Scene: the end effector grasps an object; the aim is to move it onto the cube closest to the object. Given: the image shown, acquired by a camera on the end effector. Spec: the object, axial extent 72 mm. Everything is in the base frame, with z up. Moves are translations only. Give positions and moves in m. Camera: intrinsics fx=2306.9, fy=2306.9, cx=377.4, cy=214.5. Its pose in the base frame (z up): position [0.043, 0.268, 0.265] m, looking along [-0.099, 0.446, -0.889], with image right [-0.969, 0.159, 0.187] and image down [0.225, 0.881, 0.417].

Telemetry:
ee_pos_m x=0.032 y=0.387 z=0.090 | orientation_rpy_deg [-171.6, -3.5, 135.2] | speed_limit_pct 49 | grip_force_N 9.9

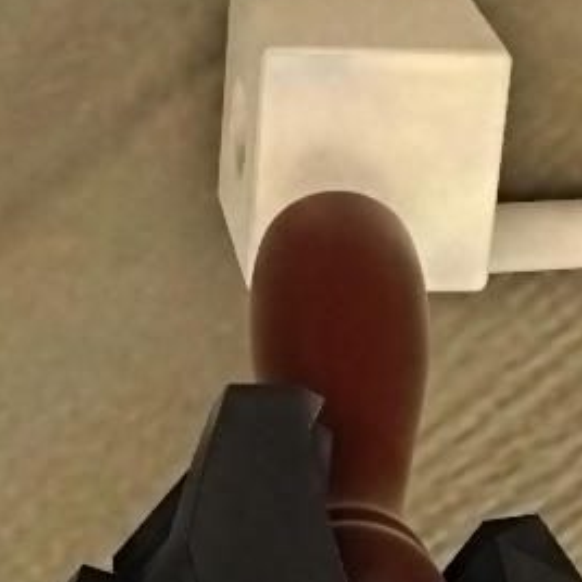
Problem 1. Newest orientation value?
[-171.6, -3.5, 135.2]
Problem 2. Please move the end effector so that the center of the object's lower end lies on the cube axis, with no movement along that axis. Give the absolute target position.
x=0.024 y=0.385 z=0.090
